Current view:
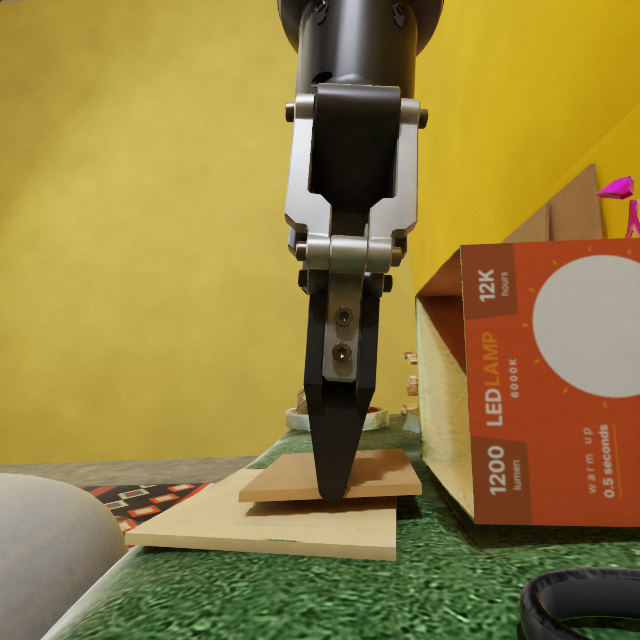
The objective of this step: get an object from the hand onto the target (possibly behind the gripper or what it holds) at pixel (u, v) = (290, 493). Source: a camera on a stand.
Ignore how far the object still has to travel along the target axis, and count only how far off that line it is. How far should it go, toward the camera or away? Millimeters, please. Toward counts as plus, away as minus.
+2.3 mm

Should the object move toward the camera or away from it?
toward

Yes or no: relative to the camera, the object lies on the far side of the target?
Yes

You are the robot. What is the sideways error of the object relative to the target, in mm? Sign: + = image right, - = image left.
+16.3 mm

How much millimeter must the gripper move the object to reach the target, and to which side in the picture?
16.3 mm to the left
